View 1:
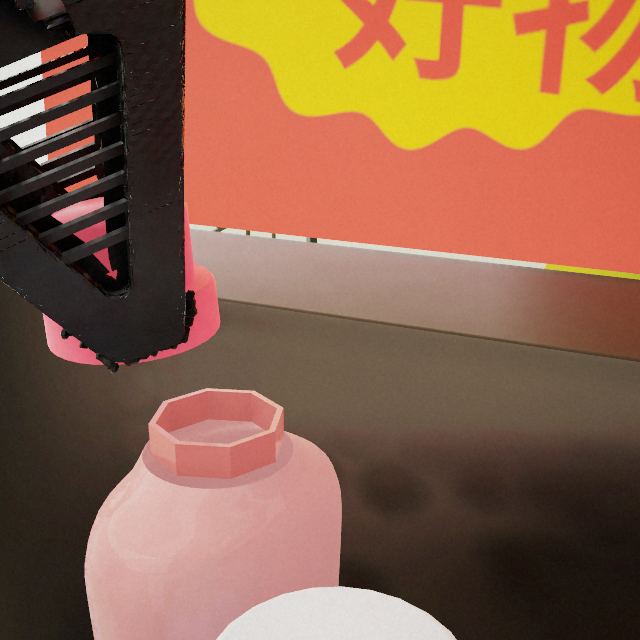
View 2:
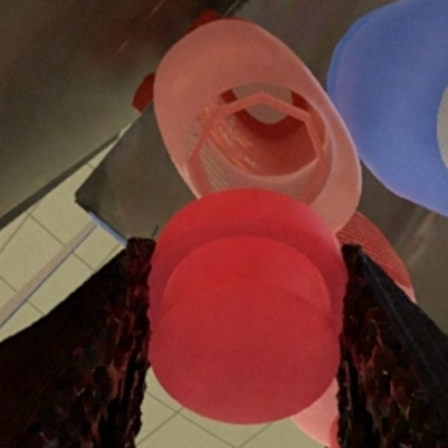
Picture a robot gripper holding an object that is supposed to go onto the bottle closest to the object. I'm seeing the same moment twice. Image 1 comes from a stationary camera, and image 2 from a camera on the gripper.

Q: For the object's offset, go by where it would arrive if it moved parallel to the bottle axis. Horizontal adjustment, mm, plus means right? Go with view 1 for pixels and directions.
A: 16.8 mm
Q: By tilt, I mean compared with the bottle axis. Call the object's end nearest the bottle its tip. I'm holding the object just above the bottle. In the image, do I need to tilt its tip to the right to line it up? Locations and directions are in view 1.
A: No
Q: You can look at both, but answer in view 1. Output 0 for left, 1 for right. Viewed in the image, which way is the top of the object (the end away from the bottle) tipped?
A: 0
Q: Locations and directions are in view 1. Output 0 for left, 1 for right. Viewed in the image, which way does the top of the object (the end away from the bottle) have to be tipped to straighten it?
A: 1
